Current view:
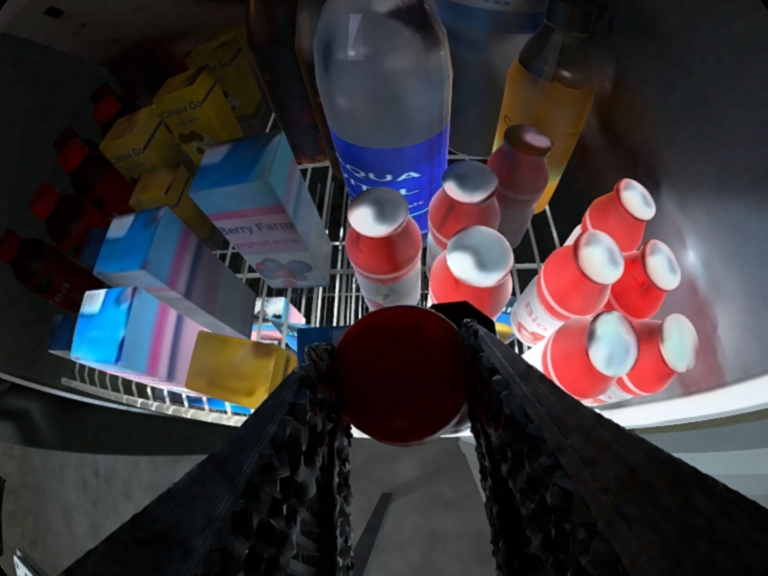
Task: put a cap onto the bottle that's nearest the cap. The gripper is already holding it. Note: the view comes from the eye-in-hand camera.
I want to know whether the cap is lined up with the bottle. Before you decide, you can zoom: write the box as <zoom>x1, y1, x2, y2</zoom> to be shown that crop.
<zoom>280, 210, 620, 550</zoom>
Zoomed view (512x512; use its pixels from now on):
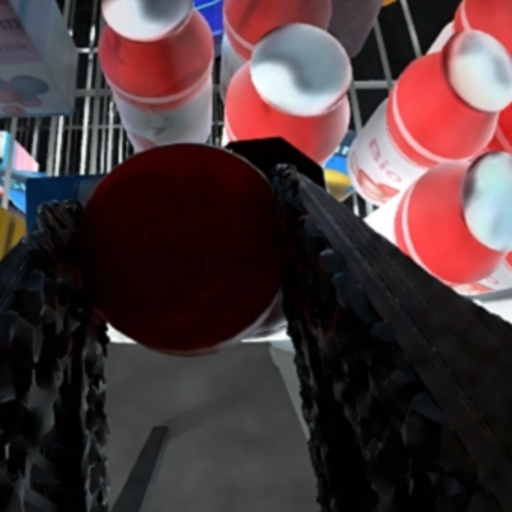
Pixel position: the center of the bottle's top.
[262, 199]
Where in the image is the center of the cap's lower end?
[188, 261]
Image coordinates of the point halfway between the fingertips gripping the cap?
[180, 218]
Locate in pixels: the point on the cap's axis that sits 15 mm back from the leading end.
[181, 241]
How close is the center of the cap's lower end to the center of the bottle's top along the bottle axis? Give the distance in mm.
3.7 mm
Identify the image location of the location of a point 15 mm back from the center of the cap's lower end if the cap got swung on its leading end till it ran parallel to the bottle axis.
[185, 247]
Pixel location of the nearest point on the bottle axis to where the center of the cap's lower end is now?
[265, 193]
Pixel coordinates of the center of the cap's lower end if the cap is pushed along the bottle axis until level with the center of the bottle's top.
[189, 264]
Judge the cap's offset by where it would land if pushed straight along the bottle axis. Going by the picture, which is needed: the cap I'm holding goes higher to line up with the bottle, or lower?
higher
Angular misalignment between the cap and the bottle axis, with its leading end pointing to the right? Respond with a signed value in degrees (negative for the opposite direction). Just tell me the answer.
2
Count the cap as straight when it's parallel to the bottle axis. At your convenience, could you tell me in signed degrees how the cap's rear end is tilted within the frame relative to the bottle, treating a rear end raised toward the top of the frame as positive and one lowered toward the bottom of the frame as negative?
+3°
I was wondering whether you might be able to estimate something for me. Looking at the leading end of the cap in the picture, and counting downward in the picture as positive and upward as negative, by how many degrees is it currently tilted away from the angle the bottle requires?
+3°
